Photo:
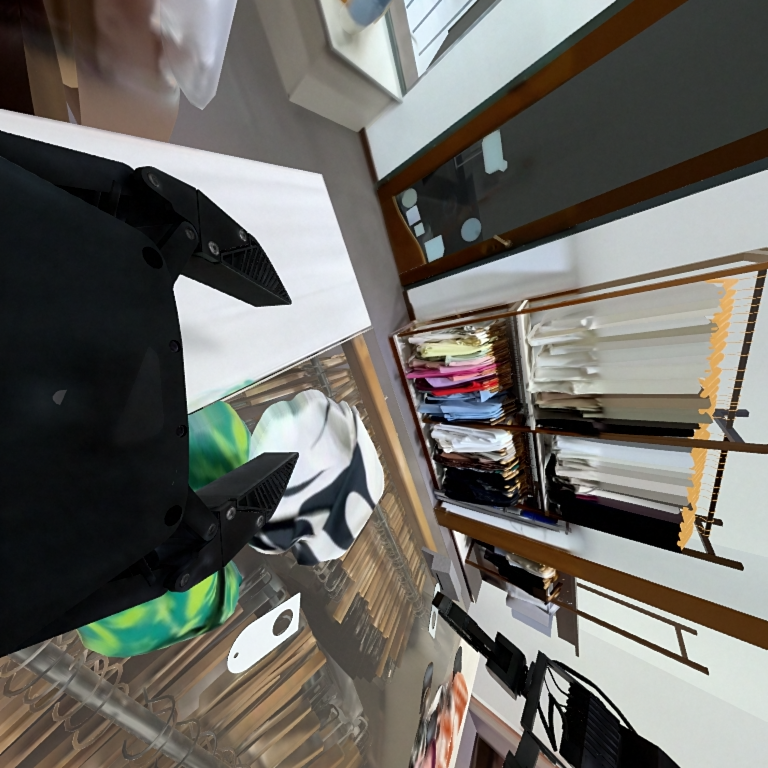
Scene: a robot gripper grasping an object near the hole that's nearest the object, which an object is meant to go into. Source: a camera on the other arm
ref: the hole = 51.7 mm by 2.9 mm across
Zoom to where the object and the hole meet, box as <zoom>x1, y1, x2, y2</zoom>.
<zoom>380, 560, 490, 670</zoom>
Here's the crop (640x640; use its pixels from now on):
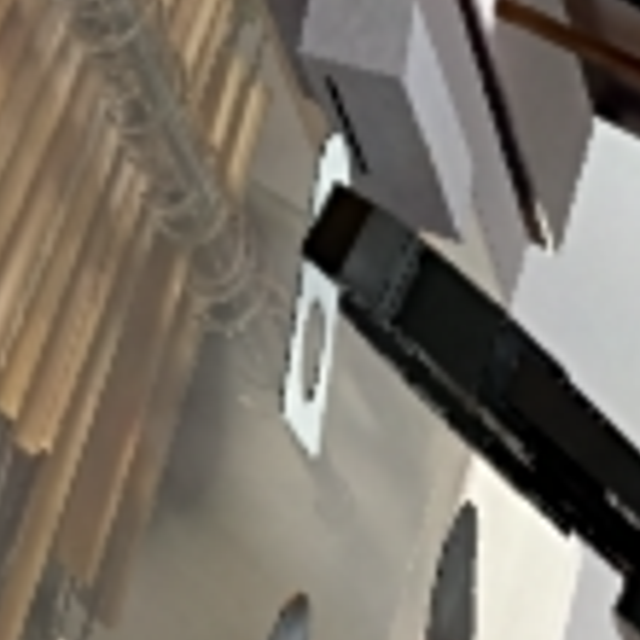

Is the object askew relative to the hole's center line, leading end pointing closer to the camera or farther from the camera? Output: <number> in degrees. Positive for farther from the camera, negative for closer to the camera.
-7.4

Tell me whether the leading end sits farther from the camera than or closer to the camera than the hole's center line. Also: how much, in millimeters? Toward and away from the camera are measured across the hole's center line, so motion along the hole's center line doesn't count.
Hard to tell from this view: probably between 6 mm closer and 13 mm farther. A closer look or another angle would help.

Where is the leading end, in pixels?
[340, 138]

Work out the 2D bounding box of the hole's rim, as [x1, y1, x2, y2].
[328, 86, 366, 166]

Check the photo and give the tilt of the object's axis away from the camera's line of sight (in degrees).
74.2 degrees

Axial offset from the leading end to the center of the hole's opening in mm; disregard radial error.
2 mm

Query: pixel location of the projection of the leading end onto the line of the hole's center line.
[346, 133]

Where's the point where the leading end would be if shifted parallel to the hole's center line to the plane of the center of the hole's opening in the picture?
[342, 131]
